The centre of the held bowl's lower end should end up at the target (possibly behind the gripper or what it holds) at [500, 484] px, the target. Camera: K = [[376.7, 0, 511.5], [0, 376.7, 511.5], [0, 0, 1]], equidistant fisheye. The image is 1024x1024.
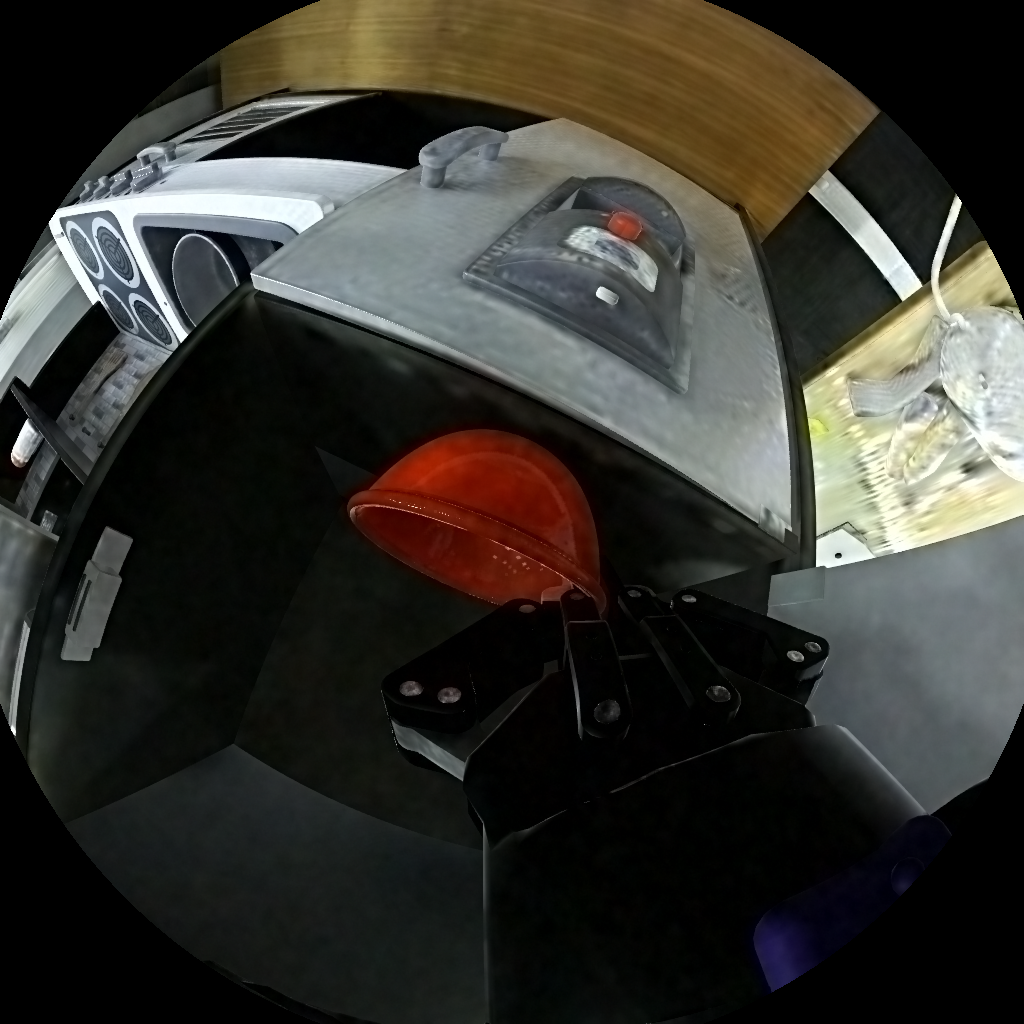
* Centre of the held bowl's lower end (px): (512, 468)
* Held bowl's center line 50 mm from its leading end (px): (471, 568)
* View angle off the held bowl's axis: 61°
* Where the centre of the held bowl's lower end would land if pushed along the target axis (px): (515, 461)
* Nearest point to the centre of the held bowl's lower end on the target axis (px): (497, 490)

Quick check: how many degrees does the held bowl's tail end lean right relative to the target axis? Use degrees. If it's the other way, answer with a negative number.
1

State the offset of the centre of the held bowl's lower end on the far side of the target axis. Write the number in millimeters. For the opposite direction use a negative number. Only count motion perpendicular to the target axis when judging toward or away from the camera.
-29
